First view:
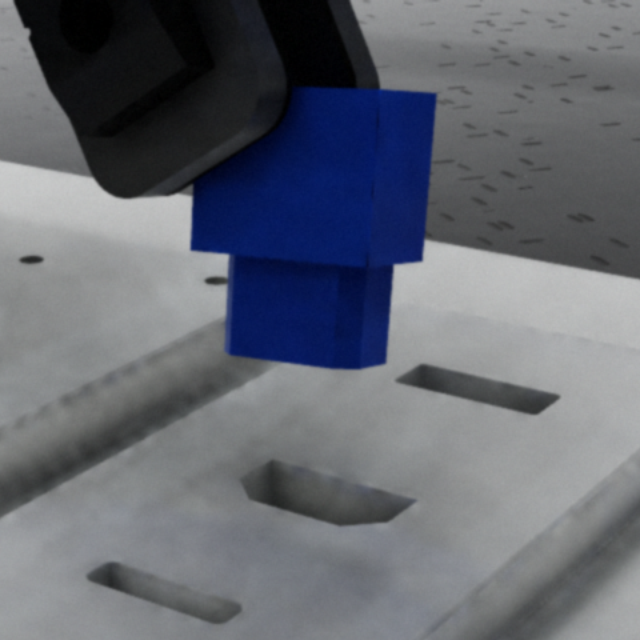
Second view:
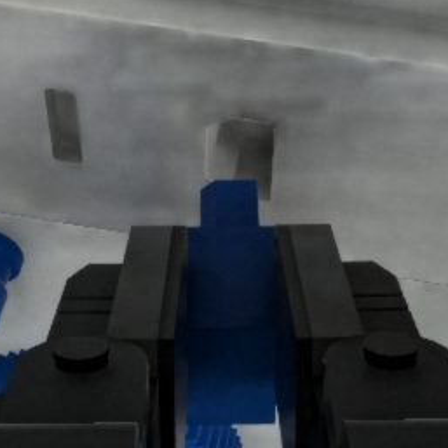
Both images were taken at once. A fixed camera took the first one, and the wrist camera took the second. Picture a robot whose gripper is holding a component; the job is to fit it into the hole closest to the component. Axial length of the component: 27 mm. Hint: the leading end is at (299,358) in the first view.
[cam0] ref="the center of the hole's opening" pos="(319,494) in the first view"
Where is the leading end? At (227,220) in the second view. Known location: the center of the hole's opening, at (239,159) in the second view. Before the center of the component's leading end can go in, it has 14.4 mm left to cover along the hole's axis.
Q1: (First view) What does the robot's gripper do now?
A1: Swing the component's tail end 13° towards the camera, pivoting on its leading end. Move the component 2.6 mm right and 2.7 mm towards the camera. Then guide it straight in.
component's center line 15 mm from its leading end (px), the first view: (308,210)
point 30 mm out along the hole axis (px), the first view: (329,217)
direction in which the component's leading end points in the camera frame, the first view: [-0.04, 0.94, 0.33]
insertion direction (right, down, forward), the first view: [0.01, 0.85, 0.53]
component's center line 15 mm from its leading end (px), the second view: (229,304)
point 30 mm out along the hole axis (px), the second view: (199,326)
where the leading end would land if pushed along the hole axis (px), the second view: (246,144)
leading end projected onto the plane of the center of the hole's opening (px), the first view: (295,483)
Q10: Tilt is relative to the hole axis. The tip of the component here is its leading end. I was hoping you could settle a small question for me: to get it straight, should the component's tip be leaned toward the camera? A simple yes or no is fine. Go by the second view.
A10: Yes
